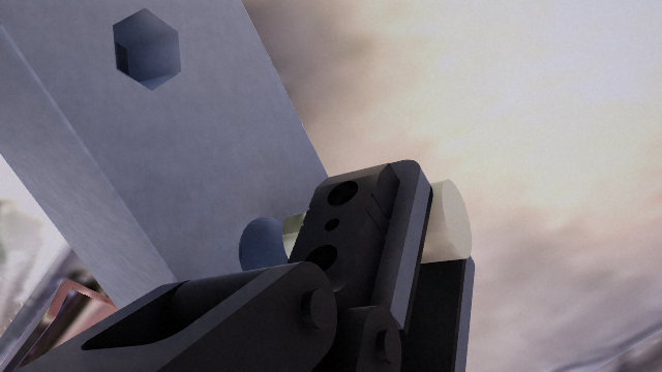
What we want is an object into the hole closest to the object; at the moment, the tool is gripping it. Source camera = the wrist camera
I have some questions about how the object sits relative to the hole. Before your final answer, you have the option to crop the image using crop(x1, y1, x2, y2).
crop(180, 42, 510, 372)
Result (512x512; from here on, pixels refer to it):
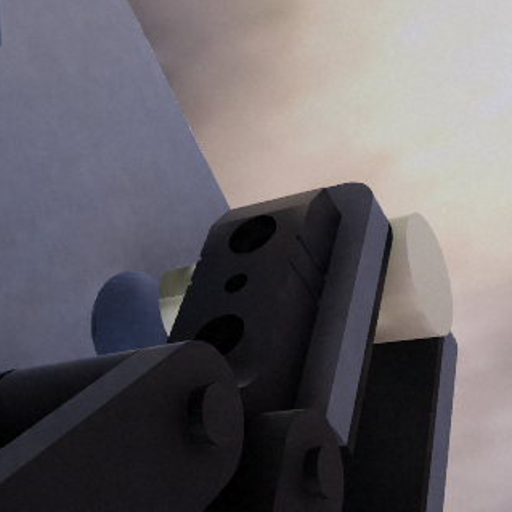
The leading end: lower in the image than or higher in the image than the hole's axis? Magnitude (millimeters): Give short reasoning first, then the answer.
Leading end at [186, 315], hole at [138, 330]
Gap along the axis ≈ 11.0 mm
Pushed straight in, it lands at [140, 310]
Its miss has a component of 20.4 px up in the image
Scale that way ≈ 6.24 px/mm
Offset = 20.4 / 6.24 = 3.3 mm
Answer: 3.3 mm higher
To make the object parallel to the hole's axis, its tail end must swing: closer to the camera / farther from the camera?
Closer
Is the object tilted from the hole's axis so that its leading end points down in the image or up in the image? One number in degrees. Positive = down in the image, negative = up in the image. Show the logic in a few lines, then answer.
Leading end at [186, 315]
30 mm back along its center line: [368, 285]
If it were straight, that would be at [343, 330]
The difference has a component of 48.8 px up in the image
At about 7.46 px/mm, that's 48.8 / 7.46 = 6.5 mm
Its tail end leans asin(6.5 / 30) = 13° that way, so its leading end points down in the image
Answer: 13
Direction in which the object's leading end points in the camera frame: [-0.86, 0.18, 0.48]
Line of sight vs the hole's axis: 40°
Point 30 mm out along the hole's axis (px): [278, 347]
